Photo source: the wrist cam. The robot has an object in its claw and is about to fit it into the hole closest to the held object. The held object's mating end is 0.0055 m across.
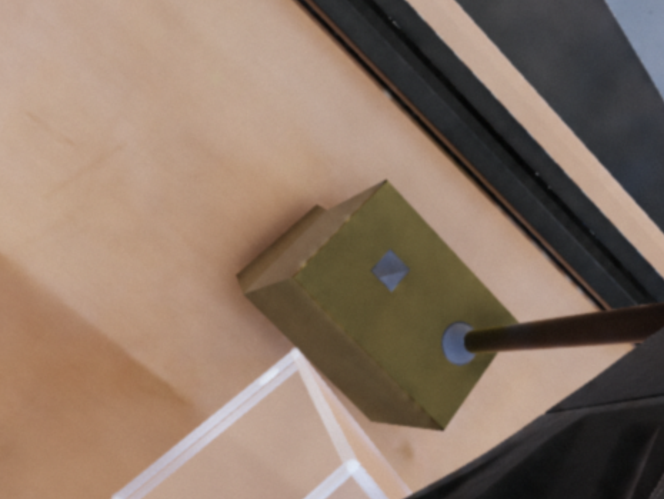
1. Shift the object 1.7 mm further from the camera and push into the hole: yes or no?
Yes. It's already straight, so go ahead.

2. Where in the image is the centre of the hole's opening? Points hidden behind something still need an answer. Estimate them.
(460, 343)

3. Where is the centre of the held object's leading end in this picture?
(470, 342)

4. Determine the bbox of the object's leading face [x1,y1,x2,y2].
[460, 330, 480, 353]

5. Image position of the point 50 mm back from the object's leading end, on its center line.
(621, 326)

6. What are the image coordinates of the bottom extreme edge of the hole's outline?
(461, 363)

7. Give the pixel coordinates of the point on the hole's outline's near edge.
(442, 344)

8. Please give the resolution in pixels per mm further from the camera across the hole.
3.8

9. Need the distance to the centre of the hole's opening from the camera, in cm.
17.9 cm

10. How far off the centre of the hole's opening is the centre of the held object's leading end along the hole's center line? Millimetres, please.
7.8 mm

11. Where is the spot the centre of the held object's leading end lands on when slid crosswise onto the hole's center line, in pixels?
(477, 342)

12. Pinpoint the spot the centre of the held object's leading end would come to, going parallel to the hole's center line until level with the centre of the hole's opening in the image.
(453, 343)

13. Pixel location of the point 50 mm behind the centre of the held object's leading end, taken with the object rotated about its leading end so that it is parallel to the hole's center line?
(619, 331)

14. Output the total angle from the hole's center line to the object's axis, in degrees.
1 degree
